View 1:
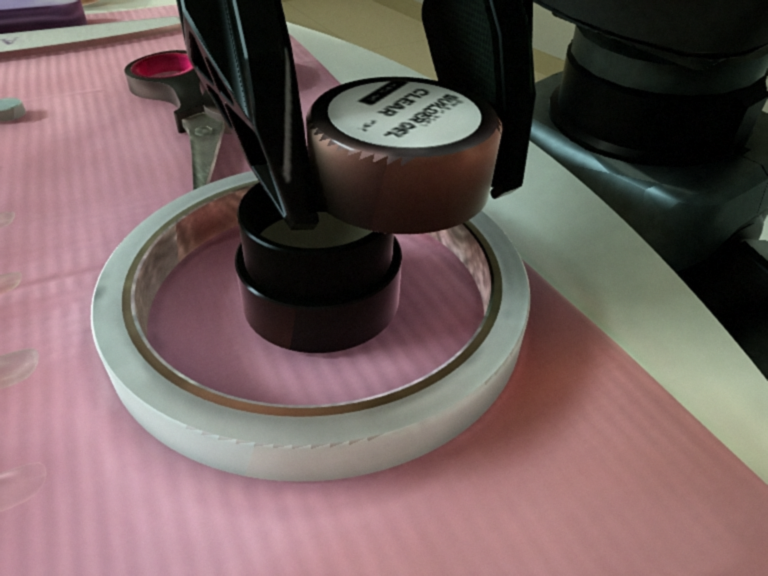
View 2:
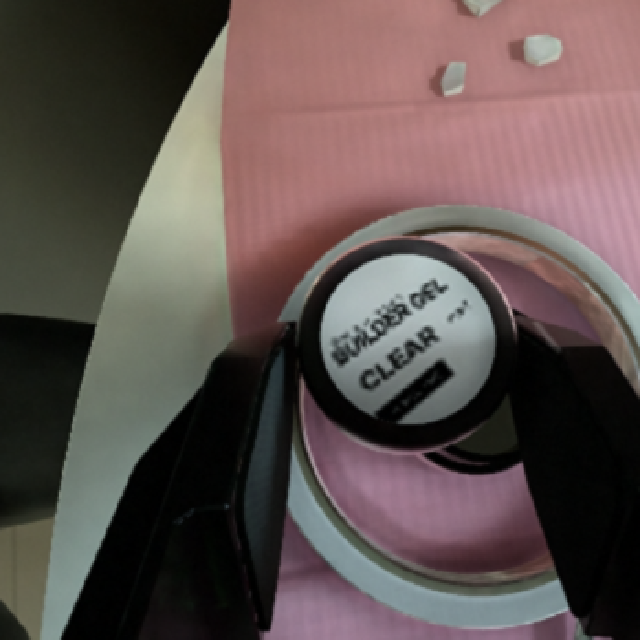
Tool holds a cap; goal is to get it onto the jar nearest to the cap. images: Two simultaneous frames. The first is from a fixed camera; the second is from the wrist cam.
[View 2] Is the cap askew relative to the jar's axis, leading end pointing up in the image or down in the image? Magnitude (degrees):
0°
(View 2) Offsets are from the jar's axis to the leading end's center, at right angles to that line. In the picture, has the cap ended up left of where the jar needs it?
Yes
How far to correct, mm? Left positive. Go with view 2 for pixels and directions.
-16.8 mm
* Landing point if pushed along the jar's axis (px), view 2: (400, 360)
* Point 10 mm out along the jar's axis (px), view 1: (314, 161)
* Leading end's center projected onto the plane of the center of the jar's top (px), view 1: (398, 201)
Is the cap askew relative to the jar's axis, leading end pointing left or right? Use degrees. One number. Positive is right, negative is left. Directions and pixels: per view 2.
0
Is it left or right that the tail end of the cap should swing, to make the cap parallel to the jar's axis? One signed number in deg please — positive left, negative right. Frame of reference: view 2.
0
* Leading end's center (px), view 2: (402, 355)
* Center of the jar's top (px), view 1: (316, 204)
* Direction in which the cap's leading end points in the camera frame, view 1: [-0.03, 0.75, 0.66]
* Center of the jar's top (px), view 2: (485, 378)
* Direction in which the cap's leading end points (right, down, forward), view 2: [-0.03, 0.29, 0.96]
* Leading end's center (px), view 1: (399, 183)
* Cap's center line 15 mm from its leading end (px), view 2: (409, 336)
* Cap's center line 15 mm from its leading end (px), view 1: (403, 114)
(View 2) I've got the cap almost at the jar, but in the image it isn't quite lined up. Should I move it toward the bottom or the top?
bottom
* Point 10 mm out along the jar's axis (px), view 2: (498, 369)
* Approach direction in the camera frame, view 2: [-0.04, 0.28, 0.96]
